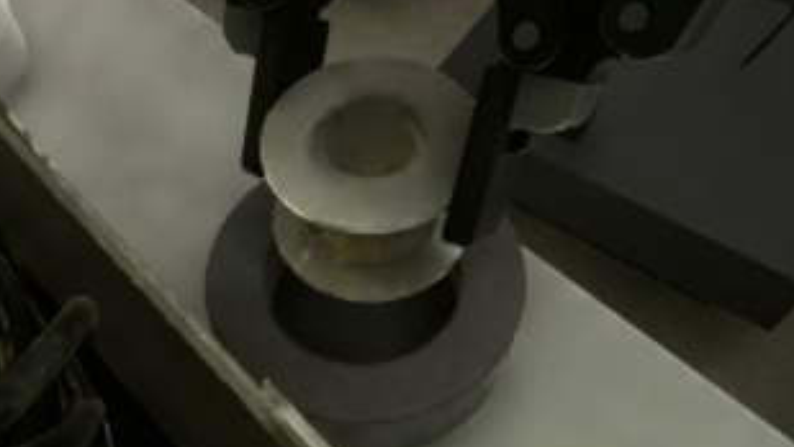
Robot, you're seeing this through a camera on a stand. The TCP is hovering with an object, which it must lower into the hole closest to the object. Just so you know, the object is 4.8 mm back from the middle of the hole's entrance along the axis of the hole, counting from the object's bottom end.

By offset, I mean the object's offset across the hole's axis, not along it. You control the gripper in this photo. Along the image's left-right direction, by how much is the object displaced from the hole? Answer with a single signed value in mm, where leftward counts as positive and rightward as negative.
-2.8 mm

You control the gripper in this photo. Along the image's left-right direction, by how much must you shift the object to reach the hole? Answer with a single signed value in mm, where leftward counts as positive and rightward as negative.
+2.8 mm

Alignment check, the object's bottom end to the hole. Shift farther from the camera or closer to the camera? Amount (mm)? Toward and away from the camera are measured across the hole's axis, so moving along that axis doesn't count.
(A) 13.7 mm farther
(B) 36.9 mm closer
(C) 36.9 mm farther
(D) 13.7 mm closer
D

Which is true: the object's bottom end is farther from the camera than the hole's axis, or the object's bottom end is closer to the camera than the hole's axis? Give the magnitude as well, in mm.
Farther, 13.7 mm

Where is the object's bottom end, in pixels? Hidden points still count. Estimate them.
(370, 218)

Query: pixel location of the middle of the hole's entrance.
(361, 273)

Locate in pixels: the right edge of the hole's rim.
(463, 269)

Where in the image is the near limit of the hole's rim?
(363, 364)

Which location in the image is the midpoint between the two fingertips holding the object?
(363, 214)

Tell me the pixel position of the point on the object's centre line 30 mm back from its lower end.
(370, 140)

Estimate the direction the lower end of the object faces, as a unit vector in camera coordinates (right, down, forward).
[0.11, 0.46, 0.88]

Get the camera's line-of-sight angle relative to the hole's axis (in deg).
30.2°

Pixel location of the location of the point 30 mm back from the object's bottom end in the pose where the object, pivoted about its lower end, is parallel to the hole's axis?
(369, 144)

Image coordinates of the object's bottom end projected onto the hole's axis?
(360, 263)

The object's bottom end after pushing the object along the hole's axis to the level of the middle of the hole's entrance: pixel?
(370, 228)
